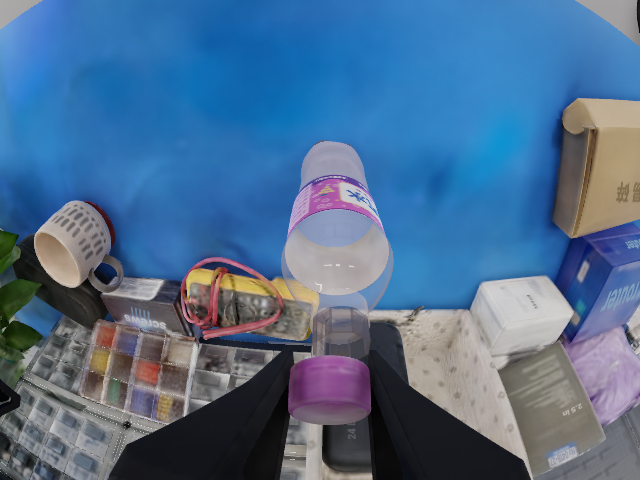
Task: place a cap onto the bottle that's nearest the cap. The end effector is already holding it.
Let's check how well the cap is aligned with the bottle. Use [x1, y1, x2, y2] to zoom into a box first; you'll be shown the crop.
[240, 310, 390, 460]
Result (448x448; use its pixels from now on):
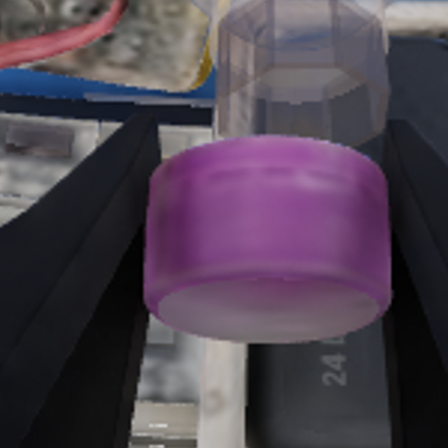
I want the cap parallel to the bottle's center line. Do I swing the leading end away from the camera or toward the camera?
away
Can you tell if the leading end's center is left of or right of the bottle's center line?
left
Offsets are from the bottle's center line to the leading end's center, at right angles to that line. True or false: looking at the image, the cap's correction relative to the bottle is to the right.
True
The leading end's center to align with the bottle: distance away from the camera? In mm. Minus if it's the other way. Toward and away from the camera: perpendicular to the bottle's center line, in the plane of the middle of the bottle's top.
0
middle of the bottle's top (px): [302, 115]
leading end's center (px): [267, 190]
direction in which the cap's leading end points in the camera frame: [0.02, -0.62, 0.79]
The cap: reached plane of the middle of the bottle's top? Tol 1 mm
no
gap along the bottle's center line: 12 mm
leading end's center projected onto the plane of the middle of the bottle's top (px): [267, 116]
